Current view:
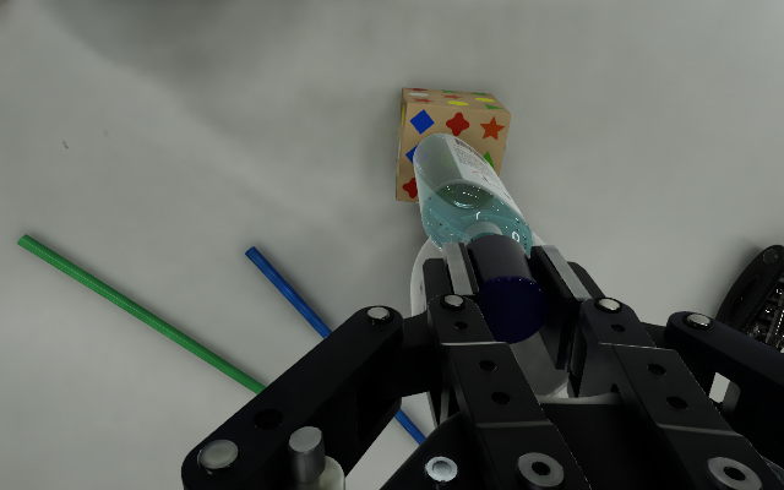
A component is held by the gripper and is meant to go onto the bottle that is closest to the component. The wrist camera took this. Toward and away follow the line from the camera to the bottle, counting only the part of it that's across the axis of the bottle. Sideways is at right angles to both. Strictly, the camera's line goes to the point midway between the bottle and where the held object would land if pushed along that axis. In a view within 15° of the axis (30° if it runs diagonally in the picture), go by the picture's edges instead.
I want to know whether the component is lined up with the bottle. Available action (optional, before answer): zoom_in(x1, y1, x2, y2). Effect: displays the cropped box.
zoom_in(400, 180, 570, 350)
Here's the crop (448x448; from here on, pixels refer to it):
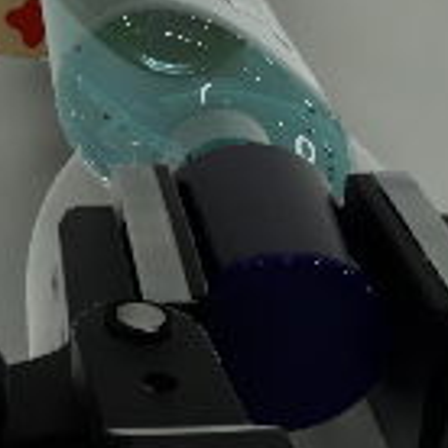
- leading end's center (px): (241, 224)
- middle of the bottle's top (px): (217, 159)
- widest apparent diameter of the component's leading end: 193 px
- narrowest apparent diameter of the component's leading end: 158 px
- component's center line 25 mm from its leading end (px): (279, 342)
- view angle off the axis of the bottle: 26.2 degrees
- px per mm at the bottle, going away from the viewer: 6.4
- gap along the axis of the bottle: 21 mm
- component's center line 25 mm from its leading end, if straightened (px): (283, 327)
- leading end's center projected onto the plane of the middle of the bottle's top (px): (213, 155)
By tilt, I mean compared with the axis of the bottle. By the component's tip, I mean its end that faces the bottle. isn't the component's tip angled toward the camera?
yes
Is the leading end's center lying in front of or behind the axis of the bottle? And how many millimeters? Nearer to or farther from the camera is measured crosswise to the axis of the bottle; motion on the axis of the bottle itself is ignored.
in front, 1 mm
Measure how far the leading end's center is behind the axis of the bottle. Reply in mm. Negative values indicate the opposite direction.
-1
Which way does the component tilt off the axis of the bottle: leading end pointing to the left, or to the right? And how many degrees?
right, 2.3 degrees
